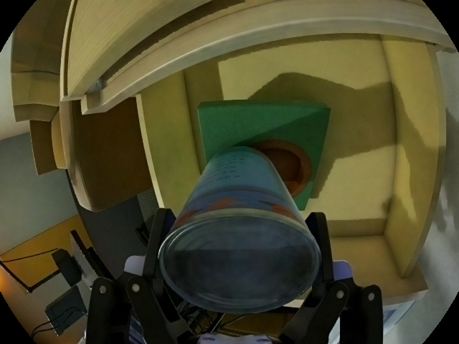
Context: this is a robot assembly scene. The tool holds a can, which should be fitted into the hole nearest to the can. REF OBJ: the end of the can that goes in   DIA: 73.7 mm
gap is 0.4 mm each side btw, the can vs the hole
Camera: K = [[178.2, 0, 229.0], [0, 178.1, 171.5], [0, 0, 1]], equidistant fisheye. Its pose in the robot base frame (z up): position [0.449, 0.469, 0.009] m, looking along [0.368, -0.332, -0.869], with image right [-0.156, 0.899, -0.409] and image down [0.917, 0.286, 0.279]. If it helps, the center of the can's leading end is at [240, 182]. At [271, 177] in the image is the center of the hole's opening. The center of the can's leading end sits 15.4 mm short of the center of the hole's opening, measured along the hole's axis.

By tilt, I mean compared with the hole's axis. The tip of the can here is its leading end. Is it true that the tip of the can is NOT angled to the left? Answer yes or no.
no
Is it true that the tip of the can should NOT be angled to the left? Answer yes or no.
yes
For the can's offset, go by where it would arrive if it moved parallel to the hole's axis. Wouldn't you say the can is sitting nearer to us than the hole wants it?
Yes
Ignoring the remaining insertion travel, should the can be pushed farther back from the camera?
Yes.
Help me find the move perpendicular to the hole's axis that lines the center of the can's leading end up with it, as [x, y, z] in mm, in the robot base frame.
[-0.1, 31.0, -13.7]
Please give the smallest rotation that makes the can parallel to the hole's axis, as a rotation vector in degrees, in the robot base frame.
[-3, 17, -7]
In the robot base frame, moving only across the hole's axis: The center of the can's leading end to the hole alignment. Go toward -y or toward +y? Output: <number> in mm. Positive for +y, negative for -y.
31.0
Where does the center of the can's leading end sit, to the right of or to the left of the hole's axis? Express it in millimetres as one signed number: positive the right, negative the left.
-32.3
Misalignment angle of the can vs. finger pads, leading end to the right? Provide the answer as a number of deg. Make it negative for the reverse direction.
0
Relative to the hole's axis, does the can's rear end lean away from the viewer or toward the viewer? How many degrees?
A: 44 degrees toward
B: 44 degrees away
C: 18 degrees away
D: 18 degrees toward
D
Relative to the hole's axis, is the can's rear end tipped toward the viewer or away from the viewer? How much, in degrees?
toward, 18 degrees
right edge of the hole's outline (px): [304, 174]
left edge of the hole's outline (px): [237, 180]
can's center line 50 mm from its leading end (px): [240, 209]
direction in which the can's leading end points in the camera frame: [0.06, -0.33, 0.94]
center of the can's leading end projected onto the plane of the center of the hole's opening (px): [240, 173]
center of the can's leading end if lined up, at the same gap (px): [272, 187]
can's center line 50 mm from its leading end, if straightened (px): [239, 224]
